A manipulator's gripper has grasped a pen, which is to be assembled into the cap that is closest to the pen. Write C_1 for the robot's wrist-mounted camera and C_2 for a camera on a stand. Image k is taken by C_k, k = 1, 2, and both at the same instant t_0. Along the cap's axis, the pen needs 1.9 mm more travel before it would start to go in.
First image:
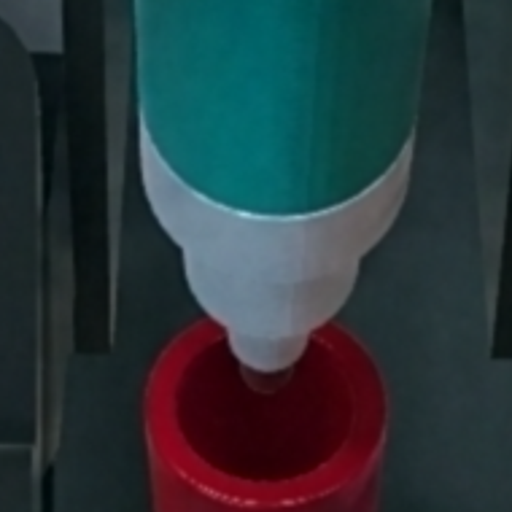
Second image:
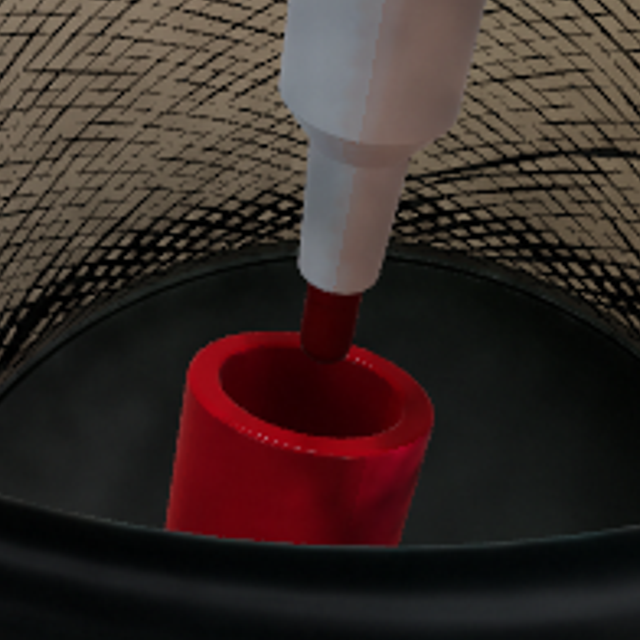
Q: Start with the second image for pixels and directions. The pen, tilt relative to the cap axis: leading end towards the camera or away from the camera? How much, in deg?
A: Away, 12°

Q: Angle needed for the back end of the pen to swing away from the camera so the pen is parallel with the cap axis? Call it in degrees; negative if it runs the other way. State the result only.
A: 12

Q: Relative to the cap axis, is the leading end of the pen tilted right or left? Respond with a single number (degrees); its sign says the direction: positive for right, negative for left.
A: 2

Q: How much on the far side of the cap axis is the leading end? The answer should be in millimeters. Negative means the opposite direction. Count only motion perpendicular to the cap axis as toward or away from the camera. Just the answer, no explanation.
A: 1.0
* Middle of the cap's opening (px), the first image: (266, 402)
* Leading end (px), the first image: (266, 374)
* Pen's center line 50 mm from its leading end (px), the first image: (281, 41)
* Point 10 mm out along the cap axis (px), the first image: (266, 320)
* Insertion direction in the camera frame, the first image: [0.01, 0.61, 0.79]
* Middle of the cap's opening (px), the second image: (312, 387)
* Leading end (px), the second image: (322, 357)
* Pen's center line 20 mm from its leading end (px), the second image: (369, 96)
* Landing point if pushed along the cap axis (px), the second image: (317, 381)
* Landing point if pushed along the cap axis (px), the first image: (266, 389)
